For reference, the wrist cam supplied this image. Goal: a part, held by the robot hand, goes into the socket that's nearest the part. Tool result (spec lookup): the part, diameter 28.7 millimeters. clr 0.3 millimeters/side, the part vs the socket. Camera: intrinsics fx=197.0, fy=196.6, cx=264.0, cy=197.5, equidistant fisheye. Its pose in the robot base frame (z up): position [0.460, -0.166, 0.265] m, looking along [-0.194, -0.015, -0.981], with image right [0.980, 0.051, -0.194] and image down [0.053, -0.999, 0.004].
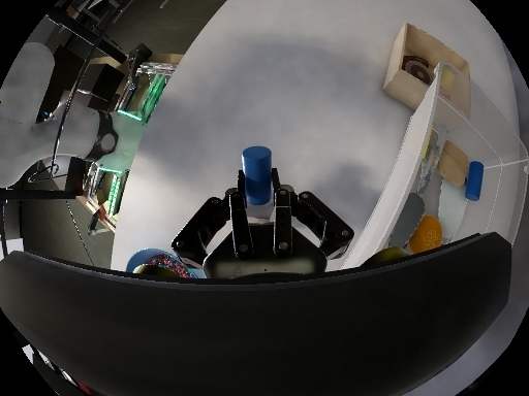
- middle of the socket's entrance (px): (259, 199)
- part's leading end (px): (259, 197)
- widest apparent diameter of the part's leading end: 25 px
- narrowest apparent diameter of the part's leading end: 16 px
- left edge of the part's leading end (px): (246, 198)
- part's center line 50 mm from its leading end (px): (257, 158)
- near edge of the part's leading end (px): (259, 206)
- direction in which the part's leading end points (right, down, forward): [0.02, 0.76, 0.65]
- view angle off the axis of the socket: 61°
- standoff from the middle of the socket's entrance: 5.7 mm
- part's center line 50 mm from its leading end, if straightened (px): (256, 154)
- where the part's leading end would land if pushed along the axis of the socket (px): (259, 201)

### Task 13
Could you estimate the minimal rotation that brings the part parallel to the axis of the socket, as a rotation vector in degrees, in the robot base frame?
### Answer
[-12, -2, 3]

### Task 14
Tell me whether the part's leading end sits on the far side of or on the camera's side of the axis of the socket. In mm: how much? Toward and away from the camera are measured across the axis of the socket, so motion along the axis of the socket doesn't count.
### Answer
Unclear from this view: probably between 9.0 mm to the camera's side and 2.0 mm to the far side. A closer look or another angle would help.

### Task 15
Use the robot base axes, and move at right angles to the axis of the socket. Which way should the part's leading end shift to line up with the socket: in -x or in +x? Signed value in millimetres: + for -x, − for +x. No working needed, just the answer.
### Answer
1.0

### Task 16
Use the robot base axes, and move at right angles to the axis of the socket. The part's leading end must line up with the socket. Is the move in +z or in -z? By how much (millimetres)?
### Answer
Can't tell exactly from this view: somewhere between 10.0 mm -z and 1.0 mm +z. I'd look again from closer, or from another side.

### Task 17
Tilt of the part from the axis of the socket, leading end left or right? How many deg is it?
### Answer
left, 1°

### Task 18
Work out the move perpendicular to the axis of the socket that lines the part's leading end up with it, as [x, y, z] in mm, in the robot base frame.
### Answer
[-1.0, 2.0, -3.8]

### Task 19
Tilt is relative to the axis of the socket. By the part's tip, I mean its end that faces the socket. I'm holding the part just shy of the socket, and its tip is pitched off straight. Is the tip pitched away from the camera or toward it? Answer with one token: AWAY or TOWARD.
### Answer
AWAY
